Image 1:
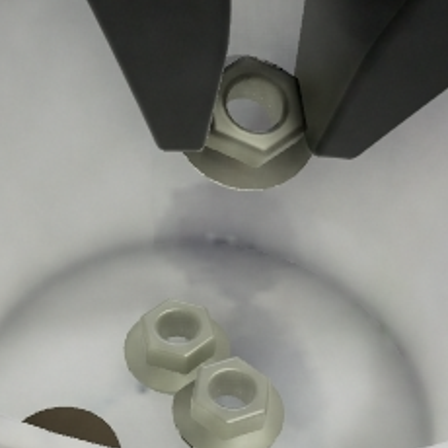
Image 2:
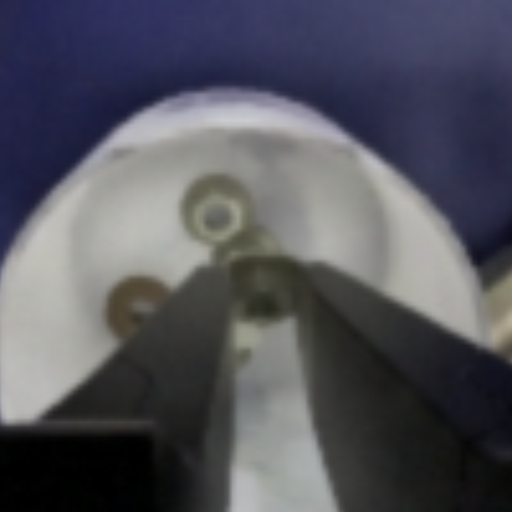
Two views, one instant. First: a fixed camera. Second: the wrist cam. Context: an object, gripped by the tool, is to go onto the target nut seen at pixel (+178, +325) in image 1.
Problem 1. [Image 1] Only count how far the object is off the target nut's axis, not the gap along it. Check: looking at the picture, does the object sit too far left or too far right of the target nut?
Too far right
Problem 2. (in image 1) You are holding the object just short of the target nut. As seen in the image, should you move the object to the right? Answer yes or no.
No
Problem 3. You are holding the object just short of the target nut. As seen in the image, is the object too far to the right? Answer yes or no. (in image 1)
Yes
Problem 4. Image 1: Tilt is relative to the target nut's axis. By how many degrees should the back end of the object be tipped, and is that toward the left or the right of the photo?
7.0°, toward the left.
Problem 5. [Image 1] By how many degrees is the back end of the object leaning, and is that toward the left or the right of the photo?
7.0°, toward the right.
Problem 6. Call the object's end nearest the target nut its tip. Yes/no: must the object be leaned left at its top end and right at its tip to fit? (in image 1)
yes
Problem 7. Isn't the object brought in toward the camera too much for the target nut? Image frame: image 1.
No
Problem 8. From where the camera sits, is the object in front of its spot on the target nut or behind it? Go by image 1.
behind
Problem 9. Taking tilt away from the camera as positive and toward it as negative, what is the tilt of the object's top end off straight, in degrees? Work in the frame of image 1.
-36.3°
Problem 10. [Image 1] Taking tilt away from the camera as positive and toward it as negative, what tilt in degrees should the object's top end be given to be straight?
+36.3°
